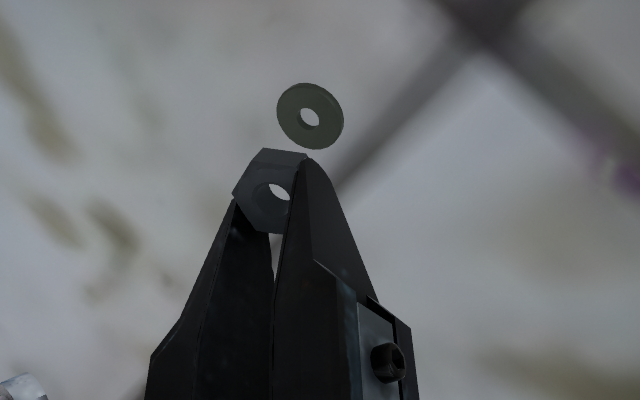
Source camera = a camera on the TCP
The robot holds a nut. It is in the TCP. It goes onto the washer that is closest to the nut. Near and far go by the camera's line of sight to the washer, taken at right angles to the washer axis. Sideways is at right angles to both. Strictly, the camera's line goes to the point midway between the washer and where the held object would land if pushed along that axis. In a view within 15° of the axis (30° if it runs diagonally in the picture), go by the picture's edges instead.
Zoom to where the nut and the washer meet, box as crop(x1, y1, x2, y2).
crop(190, 40, 430, 280)
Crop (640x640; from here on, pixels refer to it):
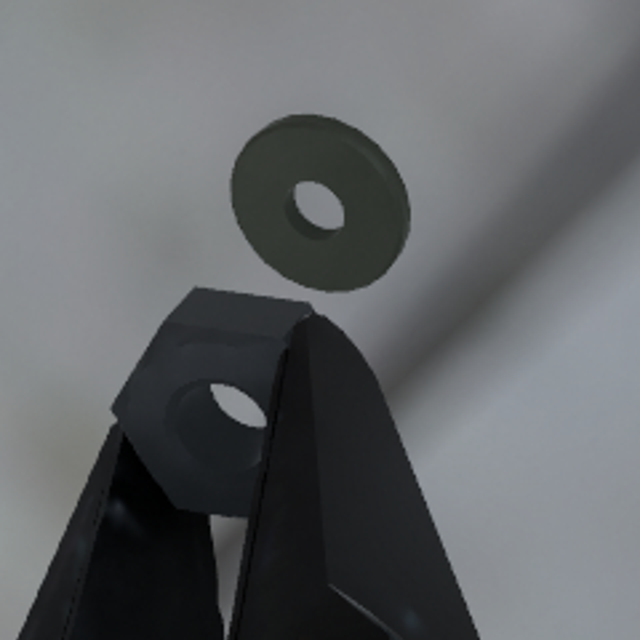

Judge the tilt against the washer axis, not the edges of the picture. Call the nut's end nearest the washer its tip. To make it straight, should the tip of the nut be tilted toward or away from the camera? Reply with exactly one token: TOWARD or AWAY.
TOWARD

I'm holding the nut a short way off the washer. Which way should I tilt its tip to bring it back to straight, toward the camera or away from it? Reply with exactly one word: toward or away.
toward

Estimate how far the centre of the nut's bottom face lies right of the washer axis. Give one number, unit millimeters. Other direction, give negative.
5.2
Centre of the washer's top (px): (313,211)
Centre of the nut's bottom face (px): (256,382)
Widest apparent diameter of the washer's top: 191 px
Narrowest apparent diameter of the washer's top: 152 px
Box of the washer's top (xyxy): [228, 123, 401, 294]
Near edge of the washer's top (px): (364,149)
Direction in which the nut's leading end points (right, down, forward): [0.28, -0.46, 0.85]
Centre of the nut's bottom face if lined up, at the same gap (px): (196,344)
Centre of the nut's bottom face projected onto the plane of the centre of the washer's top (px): (367,244)
